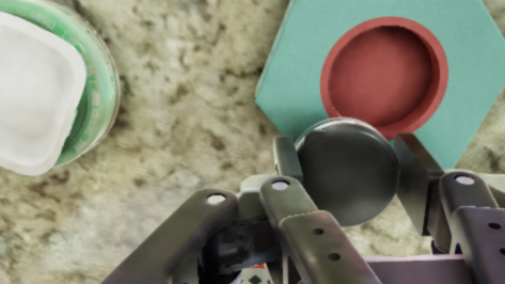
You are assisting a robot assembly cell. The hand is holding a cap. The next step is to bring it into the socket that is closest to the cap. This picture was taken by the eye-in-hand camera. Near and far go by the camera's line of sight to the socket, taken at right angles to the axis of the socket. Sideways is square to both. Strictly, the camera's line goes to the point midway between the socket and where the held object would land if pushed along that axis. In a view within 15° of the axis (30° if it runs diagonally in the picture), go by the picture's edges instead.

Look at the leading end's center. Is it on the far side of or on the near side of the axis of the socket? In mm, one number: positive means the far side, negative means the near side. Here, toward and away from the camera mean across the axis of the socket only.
17.4
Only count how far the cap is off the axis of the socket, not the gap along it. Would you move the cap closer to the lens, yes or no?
Yes
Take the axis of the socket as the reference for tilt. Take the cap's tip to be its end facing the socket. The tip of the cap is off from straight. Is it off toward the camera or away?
away
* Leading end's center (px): [339, 166]
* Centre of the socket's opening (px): [383, 82]
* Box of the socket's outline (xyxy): [328, 25, 440, 134]
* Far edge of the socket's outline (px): [408, 126]
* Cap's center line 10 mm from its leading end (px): [343, 175]
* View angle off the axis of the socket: 19°
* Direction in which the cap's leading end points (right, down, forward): [0.02, -0.29, 0.96]
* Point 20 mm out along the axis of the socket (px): [397, 95]
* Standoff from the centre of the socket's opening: 9.2 mm
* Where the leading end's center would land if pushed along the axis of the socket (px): [335, 157]
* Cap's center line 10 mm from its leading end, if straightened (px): [343, 177]
